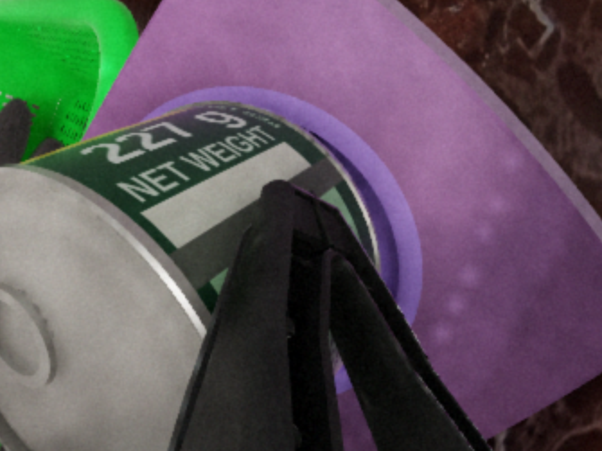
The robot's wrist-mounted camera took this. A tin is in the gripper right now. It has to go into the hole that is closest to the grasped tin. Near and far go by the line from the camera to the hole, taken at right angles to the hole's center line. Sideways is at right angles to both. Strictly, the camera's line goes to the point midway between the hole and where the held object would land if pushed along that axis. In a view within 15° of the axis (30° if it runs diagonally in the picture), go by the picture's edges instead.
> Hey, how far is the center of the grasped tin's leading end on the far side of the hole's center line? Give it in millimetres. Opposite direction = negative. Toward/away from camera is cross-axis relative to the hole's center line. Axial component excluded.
-5.2
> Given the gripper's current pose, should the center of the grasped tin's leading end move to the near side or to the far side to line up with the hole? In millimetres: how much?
far side, 5.2 mm
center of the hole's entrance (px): [246, 261]
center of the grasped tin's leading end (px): [233, 254]
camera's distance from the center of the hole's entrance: 14.7 cm
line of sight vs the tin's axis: 39 degrees
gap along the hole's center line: 8.7 mm
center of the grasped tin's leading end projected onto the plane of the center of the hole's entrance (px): [246, 239]
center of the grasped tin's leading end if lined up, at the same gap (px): [232, 276]
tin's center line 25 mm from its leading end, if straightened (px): [184, 305]
